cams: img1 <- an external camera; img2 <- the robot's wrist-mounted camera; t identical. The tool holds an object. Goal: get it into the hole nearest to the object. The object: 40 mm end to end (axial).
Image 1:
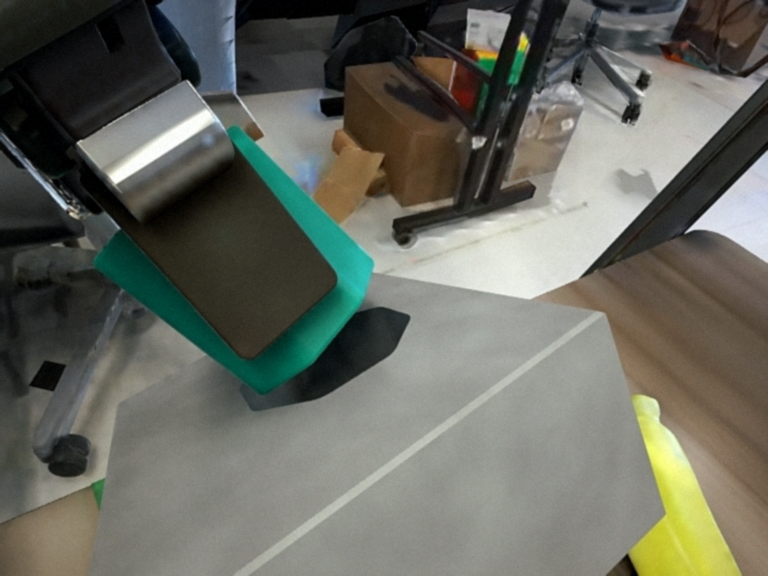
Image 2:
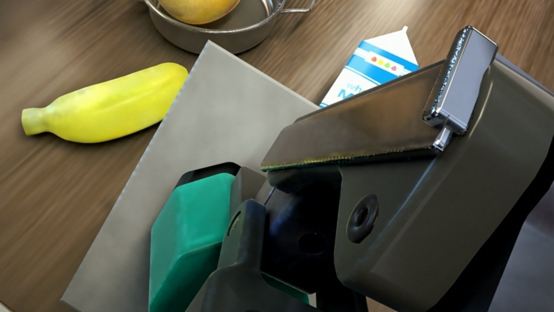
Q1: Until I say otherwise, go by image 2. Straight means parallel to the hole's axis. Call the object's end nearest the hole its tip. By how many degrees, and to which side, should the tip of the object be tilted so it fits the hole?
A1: 16.0° to the right
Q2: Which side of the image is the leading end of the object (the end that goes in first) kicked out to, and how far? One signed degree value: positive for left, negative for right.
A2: 16.0°
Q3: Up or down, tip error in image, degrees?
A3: Up 14.1°
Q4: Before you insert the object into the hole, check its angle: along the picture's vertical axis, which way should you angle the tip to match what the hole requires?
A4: Down
